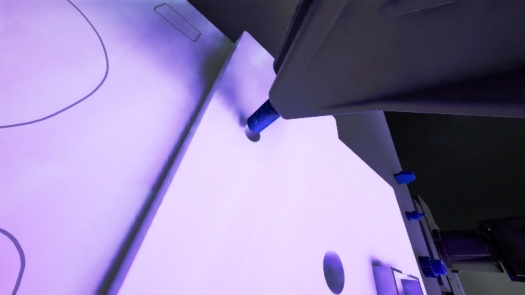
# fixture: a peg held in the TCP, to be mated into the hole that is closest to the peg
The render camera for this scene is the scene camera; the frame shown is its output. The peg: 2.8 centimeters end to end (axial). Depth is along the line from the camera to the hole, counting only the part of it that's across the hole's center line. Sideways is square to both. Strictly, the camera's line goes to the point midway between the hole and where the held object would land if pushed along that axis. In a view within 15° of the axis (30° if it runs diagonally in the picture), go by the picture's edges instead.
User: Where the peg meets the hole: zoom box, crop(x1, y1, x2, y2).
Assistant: crop(220, 90, 320, 190)
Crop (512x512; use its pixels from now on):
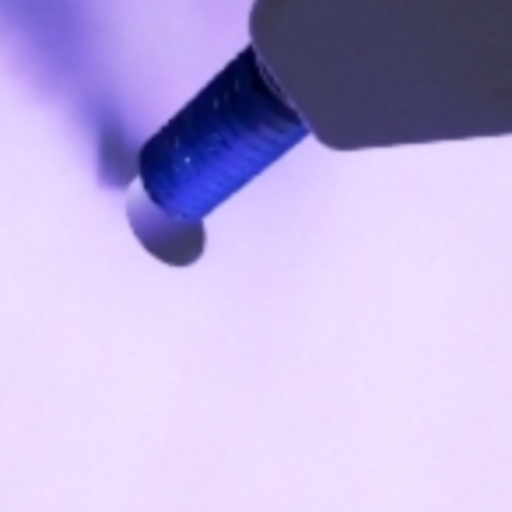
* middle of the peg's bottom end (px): [174, 181]
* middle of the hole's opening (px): [167, 219]
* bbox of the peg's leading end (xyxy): [134, 140, 212, 223]
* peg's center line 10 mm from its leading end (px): [248, 116]
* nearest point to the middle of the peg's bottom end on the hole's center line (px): [204, 193]
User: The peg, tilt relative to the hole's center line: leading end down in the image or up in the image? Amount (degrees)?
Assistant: down, 3°
